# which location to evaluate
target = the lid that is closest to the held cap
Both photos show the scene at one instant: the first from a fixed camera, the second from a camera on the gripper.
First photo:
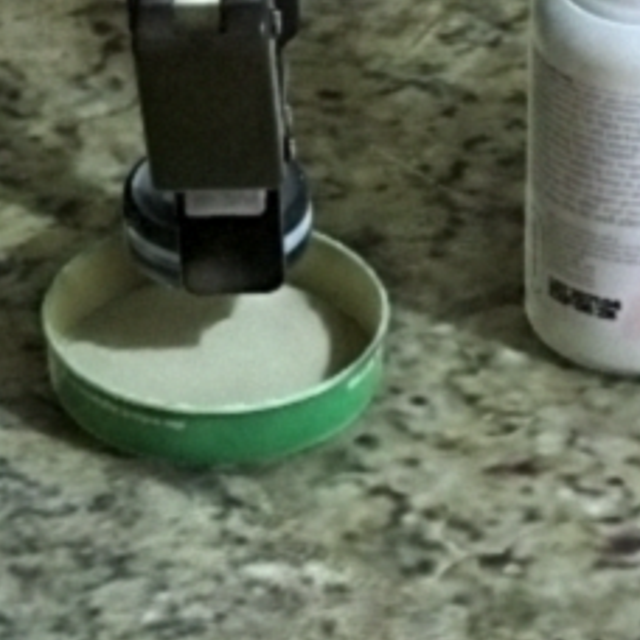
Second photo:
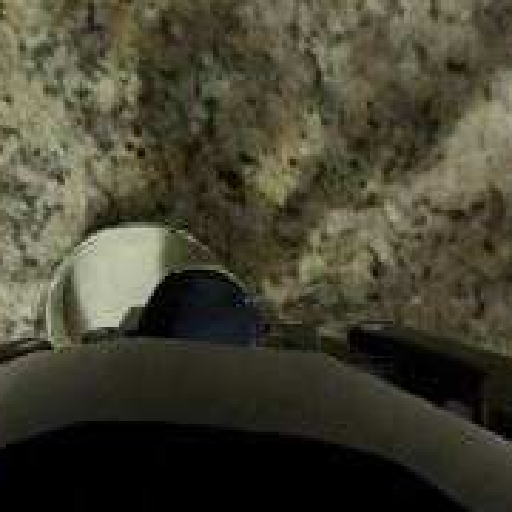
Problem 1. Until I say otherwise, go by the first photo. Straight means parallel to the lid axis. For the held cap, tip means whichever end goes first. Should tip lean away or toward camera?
toward
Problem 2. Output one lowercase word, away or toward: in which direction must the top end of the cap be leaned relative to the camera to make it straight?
away
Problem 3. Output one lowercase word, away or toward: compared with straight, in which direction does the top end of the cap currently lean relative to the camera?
toward
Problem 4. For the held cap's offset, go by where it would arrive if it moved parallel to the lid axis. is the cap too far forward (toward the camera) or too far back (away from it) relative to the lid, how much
too far back, 22.3 mm
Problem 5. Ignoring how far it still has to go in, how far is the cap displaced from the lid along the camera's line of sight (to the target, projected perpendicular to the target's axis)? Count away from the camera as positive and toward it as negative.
+22.3 mm
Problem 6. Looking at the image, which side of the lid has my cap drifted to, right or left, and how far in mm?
Right, 1.0 mm
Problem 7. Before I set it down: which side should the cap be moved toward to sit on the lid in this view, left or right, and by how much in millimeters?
Left, 1.0 millimeters
